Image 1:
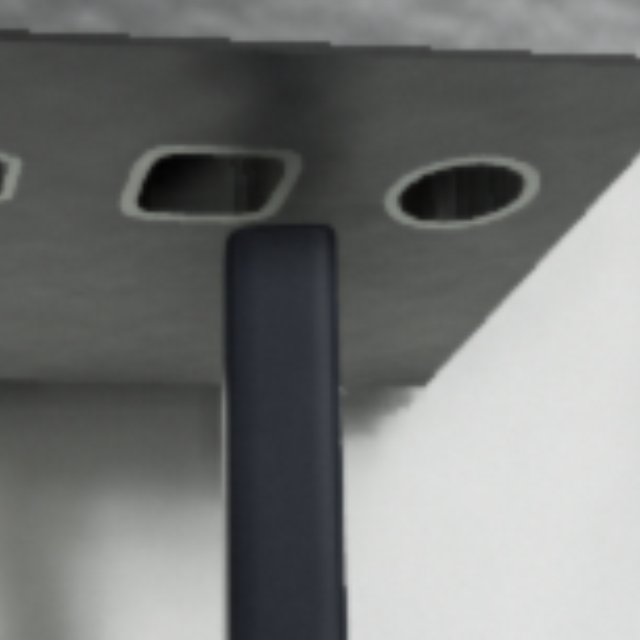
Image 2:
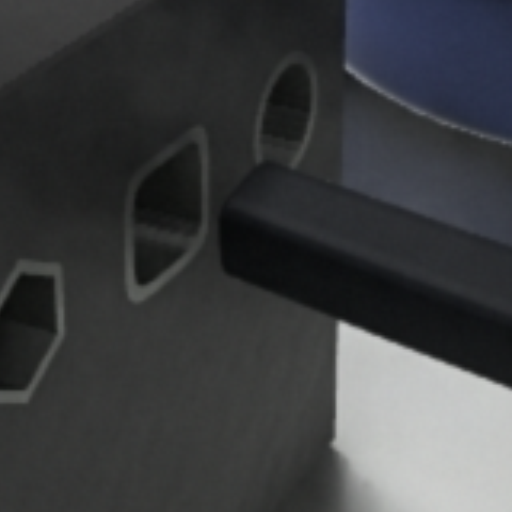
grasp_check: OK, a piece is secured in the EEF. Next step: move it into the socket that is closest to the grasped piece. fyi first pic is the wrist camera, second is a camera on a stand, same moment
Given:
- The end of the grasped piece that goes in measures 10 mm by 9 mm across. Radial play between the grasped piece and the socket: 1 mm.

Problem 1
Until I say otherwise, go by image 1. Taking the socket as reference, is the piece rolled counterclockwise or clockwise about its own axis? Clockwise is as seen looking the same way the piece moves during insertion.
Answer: counterclockwise
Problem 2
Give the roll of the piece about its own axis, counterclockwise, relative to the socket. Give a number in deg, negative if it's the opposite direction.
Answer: 9
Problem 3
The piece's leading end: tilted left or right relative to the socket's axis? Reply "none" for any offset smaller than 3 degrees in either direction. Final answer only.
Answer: none
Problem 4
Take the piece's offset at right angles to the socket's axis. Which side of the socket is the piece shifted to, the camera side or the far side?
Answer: The far side, 3.9 mm.
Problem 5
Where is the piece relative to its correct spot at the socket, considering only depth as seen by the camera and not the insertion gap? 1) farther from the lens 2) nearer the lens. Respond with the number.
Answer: 1
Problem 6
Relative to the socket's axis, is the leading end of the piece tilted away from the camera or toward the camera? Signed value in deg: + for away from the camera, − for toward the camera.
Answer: -5
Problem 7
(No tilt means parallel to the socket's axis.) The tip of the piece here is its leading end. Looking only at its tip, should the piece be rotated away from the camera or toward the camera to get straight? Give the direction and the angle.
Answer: Away from the camera, 5°
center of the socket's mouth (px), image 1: (209,185)
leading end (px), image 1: (277,240)
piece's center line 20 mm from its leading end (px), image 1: (282,464)
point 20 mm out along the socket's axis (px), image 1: (216,407)
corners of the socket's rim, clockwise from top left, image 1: (155,152), (293,157), (260,216), (130,212)
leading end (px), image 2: (239,215)
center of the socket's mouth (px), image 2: (168,214)
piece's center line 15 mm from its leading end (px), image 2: (389,266)
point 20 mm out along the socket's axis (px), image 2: (372,268)
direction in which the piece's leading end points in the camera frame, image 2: [-0.87, -0.27, 0.41]
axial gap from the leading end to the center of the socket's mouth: 3.7 mm
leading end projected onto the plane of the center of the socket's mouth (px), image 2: (205,206)
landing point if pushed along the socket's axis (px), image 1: (276,200)
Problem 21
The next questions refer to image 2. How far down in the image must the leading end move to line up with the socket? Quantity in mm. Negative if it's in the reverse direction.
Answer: 1.5
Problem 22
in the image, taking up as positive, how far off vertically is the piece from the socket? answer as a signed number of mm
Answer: +1.5 mm
